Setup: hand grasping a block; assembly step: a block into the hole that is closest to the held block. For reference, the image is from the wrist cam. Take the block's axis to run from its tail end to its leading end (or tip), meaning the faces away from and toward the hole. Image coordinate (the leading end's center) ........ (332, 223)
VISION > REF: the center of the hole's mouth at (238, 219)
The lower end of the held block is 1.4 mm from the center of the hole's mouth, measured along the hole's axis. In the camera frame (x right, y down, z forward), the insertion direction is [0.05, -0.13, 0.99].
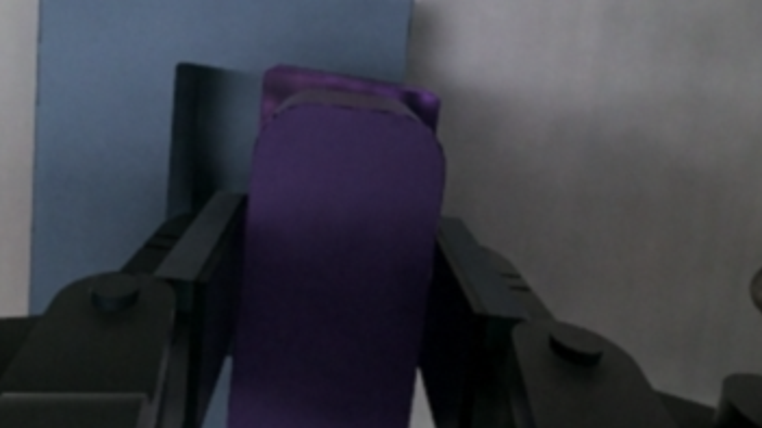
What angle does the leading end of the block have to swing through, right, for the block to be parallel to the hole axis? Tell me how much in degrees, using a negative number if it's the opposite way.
1
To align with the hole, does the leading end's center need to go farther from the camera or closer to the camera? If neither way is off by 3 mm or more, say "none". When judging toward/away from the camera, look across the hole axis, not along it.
farther
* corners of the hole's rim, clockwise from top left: (175, 61), (328, 78), (296, 367), (155, 349)
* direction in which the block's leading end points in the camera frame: [0.04, -0.12, 0.99]
